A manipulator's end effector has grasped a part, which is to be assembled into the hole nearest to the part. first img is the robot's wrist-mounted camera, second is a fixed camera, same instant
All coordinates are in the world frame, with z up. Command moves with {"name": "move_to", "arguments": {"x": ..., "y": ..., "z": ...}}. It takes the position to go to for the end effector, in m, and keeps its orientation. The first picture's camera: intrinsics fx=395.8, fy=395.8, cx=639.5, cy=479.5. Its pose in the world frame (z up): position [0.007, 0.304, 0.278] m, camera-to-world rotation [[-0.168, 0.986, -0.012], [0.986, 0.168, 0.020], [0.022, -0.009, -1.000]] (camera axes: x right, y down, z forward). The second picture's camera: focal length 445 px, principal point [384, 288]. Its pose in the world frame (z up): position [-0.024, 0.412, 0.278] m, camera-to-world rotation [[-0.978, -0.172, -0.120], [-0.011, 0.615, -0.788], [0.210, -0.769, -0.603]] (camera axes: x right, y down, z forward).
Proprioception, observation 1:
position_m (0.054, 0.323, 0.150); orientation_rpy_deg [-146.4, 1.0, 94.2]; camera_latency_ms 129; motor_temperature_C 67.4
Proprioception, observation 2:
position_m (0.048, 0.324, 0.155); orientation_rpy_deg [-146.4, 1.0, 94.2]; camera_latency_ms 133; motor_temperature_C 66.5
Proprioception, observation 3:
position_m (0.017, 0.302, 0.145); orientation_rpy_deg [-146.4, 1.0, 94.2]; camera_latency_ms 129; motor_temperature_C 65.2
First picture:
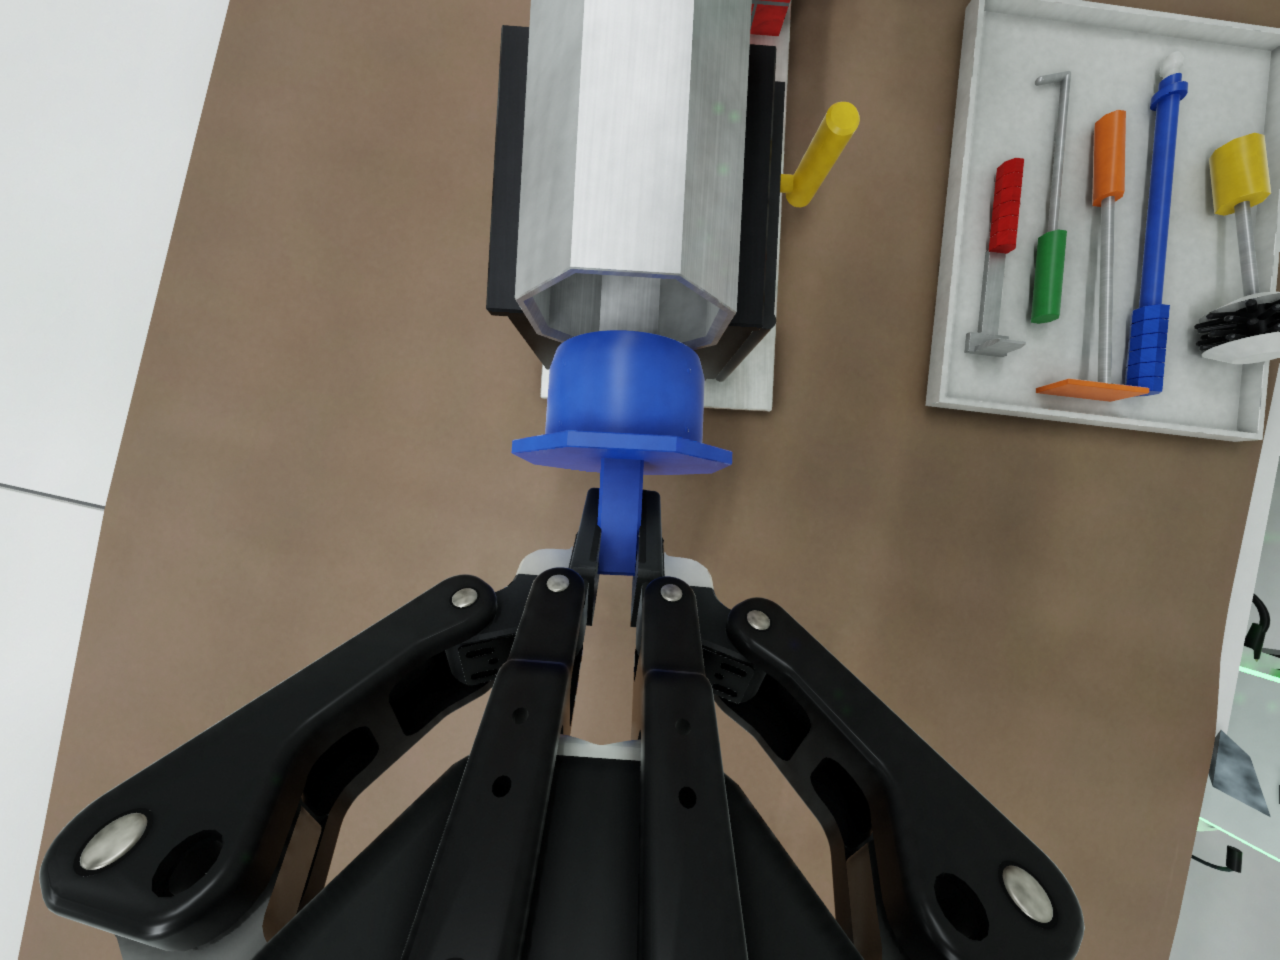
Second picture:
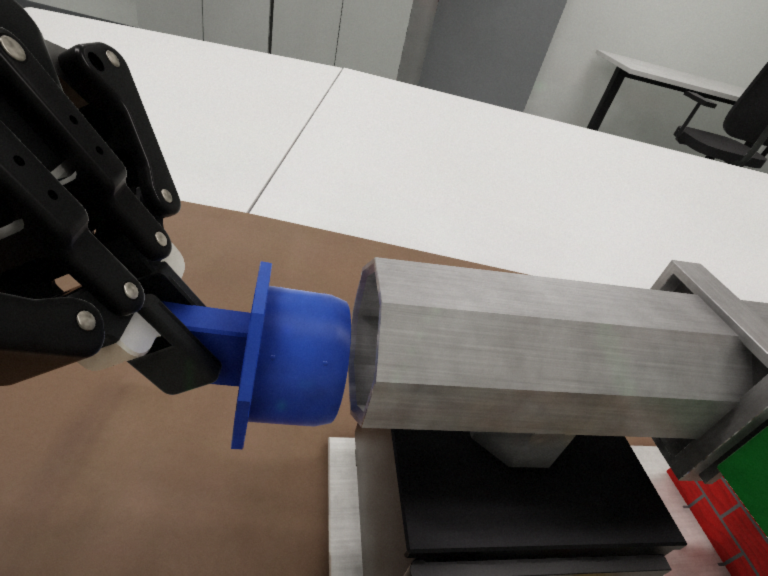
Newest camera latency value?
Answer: 129 ms

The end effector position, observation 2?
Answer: (0.048, 0.324, 0.155)

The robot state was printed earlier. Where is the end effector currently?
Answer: (0.017, 0.302, 0.145)
